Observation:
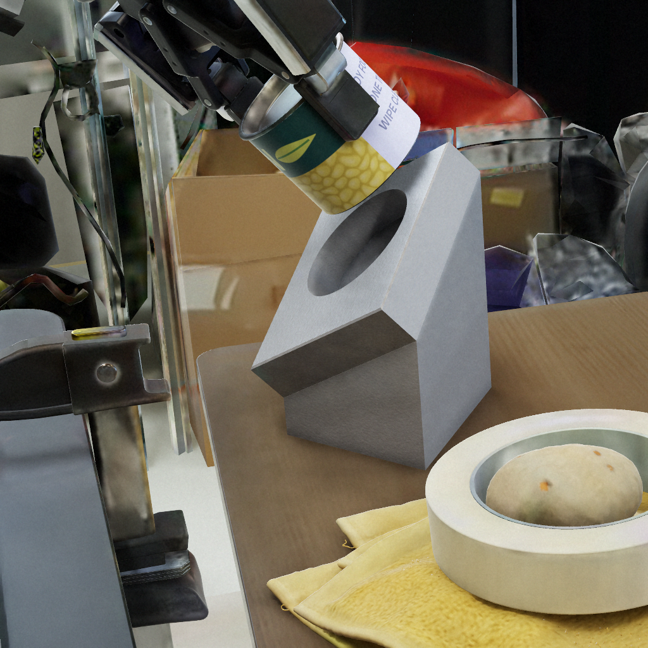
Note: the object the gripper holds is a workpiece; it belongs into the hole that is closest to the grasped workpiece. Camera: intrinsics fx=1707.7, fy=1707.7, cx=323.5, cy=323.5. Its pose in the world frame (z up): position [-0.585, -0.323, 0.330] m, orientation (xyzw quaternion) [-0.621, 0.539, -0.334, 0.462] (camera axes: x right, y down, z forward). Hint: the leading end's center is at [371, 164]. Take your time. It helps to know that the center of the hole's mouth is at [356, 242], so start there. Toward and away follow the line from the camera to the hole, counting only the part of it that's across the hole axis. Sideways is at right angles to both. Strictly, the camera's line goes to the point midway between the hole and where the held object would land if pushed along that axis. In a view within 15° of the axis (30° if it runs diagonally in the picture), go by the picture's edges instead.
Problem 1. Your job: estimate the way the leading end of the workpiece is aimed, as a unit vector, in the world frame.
[0.24, -0.59, -0.77]
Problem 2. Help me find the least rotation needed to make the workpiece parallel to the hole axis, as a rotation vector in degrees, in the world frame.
[0, -1, 1]
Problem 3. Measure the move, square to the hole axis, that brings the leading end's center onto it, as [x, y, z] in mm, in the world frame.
[-29.2, 12.6, -20.0]
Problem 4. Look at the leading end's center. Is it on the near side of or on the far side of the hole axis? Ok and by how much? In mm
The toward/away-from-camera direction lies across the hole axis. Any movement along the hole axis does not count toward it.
far side, 20.7 mm
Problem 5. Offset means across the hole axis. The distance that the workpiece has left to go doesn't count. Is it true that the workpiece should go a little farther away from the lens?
No
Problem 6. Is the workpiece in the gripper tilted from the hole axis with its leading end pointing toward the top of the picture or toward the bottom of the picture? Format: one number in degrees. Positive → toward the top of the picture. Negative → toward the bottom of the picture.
-1
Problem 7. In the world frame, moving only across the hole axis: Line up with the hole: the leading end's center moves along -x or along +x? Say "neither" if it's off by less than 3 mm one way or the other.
-x
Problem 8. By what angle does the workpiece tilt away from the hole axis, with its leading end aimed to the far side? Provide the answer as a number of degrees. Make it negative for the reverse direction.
-1
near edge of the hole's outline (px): [374, 260]
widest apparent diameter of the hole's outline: 137 px
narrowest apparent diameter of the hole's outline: 50 px
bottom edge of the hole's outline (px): [309, 292]
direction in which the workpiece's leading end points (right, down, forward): [0.69, 0.63, 0.37]
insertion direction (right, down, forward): [0.70, 0.61, 0.38]
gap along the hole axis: 13.0 mm
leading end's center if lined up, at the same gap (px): [337, 224]
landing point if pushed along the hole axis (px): [390, 182]
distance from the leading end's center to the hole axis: 37.6 mm
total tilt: 1 degree
